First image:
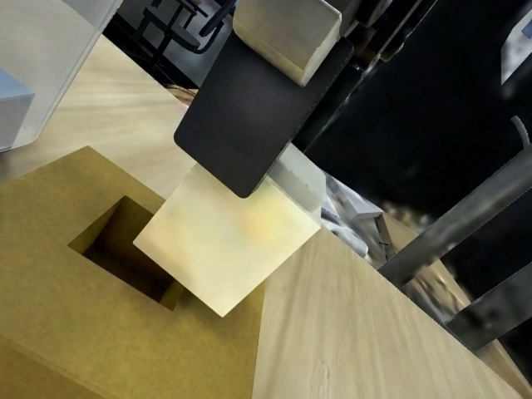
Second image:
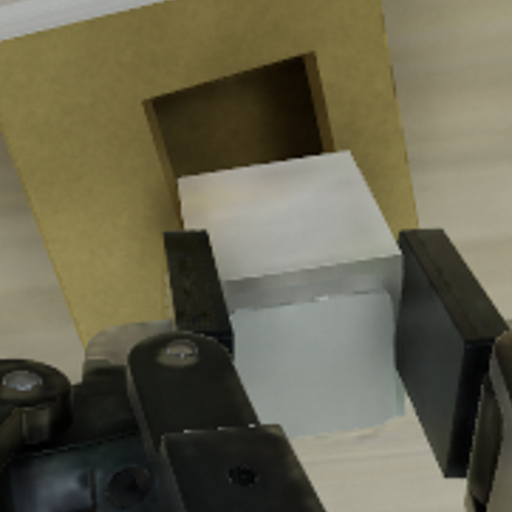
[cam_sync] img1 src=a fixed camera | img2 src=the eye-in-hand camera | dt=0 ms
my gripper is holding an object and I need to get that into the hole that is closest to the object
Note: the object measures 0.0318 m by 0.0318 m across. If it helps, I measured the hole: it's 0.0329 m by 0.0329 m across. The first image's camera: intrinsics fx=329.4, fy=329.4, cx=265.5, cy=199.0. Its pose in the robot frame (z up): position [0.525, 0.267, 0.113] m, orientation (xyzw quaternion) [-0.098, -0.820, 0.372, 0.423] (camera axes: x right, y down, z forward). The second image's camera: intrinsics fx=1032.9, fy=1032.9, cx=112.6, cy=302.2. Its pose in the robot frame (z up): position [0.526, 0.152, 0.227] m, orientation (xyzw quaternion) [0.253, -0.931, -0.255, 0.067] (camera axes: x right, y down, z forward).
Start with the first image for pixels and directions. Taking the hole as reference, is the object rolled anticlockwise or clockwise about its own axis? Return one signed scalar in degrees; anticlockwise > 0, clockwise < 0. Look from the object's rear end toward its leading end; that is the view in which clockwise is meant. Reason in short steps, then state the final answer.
Across its leading end, its midline runs from (159, 220) to (236, 285)
Matched to the hole, that would run from (156, 223) to (237, 281)
So it's rolled about 7° clockwise
Answer: -7

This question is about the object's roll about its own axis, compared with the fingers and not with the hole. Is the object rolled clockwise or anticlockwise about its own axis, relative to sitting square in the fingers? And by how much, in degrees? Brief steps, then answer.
Across its leading end, its midline runs from (159, 220) to (236, 285)
Square in the fingers, that would run from (163, 217) to (234, 289)
So it's rolled about 8° anticlockwise
Answer: anticlockwise, 8 degrees

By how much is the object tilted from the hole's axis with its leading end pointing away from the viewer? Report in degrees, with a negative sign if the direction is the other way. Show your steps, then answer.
Leading end at (198, 253)
30 mm back along its center line: (259, 187)
If it were straight, that would be at (256, 185)
The difference has a component of 0.6 px away from the viewer
At about 1.28 px/mm, that's 0.6 / 1.28 = 0.5 mm
Its rear end leans asin(0.5 / 30) = 1° that way, so its leading end points toward the viewer
Answer: -1

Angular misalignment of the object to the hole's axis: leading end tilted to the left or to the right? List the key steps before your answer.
Leading end at (198, 253)
30 mm back along its center line: (259, 187)
If it were straight, that would be at (256, 185)
The difference has a component of 3.7 px to the right
At about 3.54 px/mm, that's 3.7 / 3.54 = 1.0 mm
Its rear end leans asin(1.0 / 30) = 2° that way, so its leading end points to the left
Answer: left

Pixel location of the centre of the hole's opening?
(146, 246)

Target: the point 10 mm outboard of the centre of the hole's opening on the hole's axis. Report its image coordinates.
(162, 225)

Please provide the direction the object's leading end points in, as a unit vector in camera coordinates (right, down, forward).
[-0.65, 0.68, 0.35]

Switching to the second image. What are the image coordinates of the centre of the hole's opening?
(247, 155)

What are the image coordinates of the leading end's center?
(270, 238)

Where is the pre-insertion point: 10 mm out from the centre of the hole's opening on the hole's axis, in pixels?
(253, 176)

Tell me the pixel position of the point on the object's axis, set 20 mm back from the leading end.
(286, 293)

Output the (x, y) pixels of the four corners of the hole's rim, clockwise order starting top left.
(141, 100), (314, 50), (347, 207), (186, 250)

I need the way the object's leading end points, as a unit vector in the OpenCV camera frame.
[-0.02, -0.53, 0.84]

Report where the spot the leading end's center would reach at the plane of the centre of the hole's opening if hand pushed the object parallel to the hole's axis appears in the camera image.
(264, 218)

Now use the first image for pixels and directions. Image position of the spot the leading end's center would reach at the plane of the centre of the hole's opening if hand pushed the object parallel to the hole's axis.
(183, 270)
